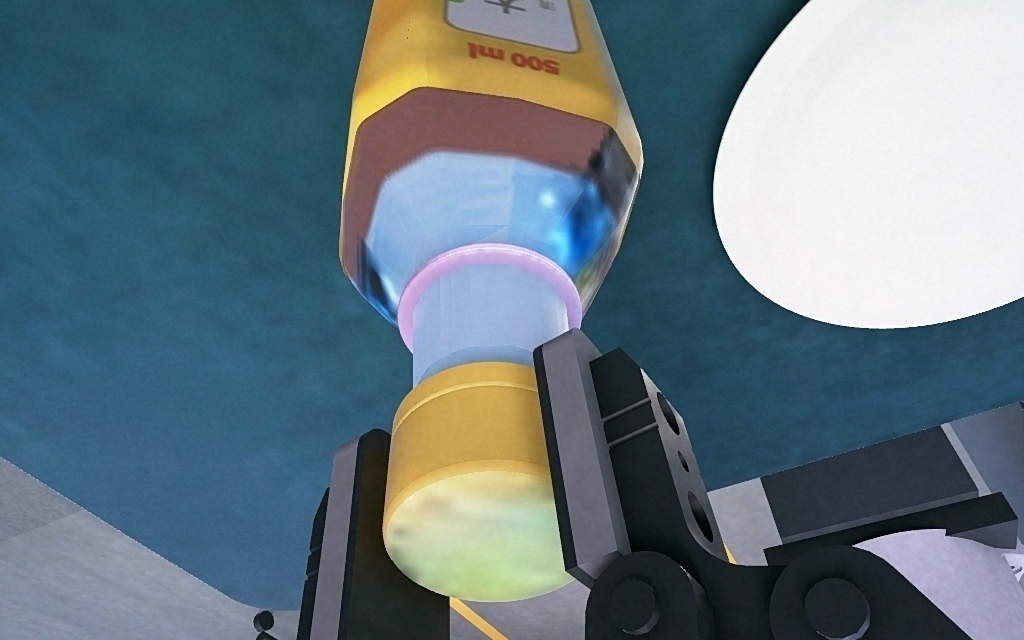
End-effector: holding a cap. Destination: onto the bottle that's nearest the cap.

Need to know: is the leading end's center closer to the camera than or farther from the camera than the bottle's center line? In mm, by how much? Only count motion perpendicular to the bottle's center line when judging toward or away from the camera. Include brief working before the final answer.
Leading end at [492, 434], bottle at [493, 402]
Gap along the axis ≈ 5.0 mm
Pushed straight on, it lands at [491, 410]
Its miss has a component of 8.3 px farther from the camera
Scale that way ≈ 3.91 px/mm
Offset = 8.3 / 3.91 = 2.1 mm
Final answer: farther, 2.1 mm

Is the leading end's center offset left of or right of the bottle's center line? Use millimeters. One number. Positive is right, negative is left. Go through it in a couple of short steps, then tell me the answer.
Leading end at [492, 434], bottle at [493, 402]
Gap along the axis ≈ 5.0 mm
Pushed straight on, it lands at [491, 410]
Its miss has a component of 2.6 px left
Scale that way ≈ 6.01 px/mm
Offset = 2.6 / 6.01 = 0.4 mm
Final answer: -0.4

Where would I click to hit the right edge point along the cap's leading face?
[590, 432]

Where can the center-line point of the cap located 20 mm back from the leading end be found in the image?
[492, 539]

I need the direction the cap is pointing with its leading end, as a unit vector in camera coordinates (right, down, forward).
[-0.02, -0.62, 0.79]

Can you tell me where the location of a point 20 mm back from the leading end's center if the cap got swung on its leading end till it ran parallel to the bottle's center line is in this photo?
[494, 545]

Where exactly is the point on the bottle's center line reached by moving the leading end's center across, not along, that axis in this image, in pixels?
[494, 425]
